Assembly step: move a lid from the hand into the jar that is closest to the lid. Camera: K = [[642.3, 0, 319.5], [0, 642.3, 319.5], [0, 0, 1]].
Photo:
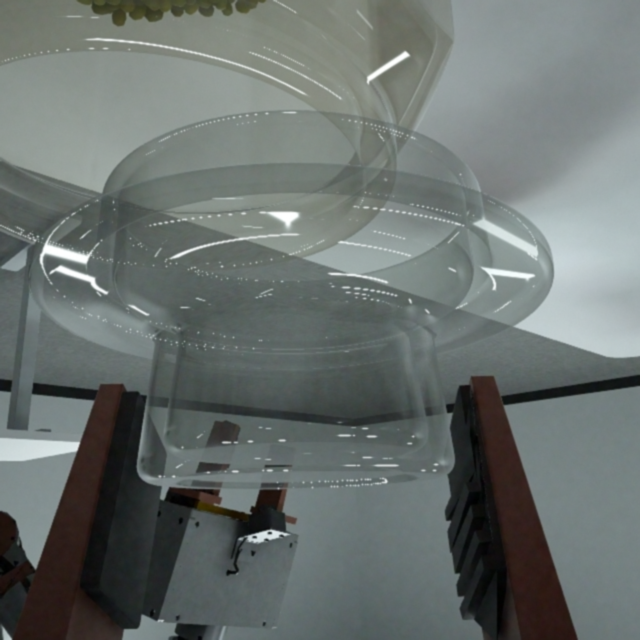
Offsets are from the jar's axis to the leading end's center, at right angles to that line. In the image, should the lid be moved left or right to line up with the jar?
Left
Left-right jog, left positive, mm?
27.3 mm
